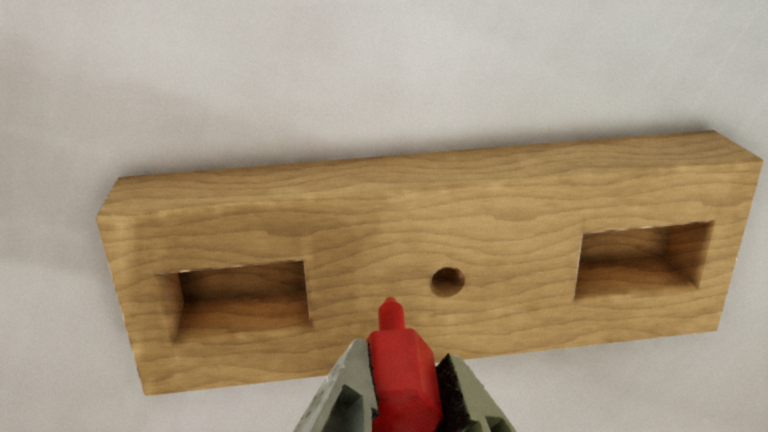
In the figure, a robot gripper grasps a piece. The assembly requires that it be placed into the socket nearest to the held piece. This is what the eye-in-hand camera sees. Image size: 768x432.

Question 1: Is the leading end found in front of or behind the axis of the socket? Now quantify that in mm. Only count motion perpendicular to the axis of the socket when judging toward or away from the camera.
In front, 10.3 mm
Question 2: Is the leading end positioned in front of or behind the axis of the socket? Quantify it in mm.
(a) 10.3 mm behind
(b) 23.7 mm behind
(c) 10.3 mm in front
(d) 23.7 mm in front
c
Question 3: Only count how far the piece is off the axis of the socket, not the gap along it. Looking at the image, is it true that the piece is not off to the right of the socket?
Yes
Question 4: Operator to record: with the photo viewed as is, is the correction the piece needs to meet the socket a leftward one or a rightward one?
Rightward
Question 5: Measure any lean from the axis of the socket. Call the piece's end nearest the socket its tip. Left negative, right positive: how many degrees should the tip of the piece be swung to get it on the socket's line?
-5°
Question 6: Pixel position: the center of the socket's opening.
(446, 282)
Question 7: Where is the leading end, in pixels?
(390, 301)
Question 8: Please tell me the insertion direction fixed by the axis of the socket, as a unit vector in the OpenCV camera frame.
[-0.13, -0.47, 0.87]
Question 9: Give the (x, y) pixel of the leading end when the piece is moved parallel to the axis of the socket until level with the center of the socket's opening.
(383, 272)
